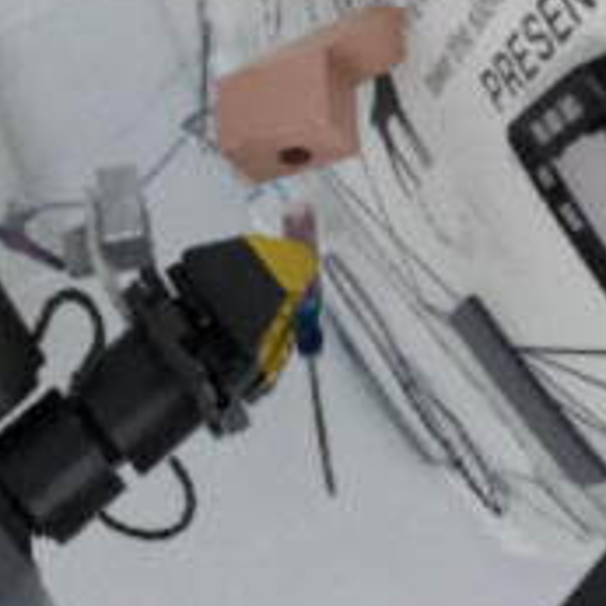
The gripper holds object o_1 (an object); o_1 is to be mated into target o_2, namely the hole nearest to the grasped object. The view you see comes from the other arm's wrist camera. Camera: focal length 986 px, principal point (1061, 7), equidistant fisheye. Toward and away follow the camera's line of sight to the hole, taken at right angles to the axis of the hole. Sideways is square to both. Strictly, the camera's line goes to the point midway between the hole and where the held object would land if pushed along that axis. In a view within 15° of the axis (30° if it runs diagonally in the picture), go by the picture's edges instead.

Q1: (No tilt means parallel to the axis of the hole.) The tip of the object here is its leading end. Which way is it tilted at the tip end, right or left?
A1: right
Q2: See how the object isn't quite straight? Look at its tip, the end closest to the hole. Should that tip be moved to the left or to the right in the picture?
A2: Left
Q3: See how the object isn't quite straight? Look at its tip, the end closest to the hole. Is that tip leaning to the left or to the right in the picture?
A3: Right
